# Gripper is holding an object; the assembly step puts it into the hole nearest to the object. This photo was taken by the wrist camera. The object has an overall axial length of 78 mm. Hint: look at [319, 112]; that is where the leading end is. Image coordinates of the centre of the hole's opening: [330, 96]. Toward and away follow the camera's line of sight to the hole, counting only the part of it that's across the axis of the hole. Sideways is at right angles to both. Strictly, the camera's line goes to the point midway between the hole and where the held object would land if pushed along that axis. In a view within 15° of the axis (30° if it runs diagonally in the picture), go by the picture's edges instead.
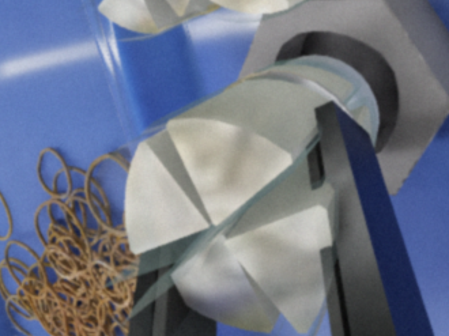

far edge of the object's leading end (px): [282, 151]
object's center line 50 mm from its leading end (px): [258, 184]
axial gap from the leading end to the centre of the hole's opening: 5.0 mm
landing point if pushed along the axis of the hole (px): [325, 106]
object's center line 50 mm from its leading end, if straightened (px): [232, 204]
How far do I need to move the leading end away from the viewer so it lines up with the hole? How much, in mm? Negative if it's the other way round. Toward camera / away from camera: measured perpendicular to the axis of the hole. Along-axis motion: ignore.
-3.9
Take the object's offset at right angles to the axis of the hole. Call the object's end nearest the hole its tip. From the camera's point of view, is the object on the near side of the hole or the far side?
The far side.
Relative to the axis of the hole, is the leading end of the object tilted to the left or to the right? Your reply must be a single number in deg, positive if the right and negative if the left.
-1
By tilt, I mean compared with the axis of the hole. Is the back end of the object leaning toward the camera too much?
Yes
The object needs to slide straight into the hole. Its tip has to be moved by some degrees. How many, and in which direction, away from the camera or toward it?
10 degrees, toward the camera.
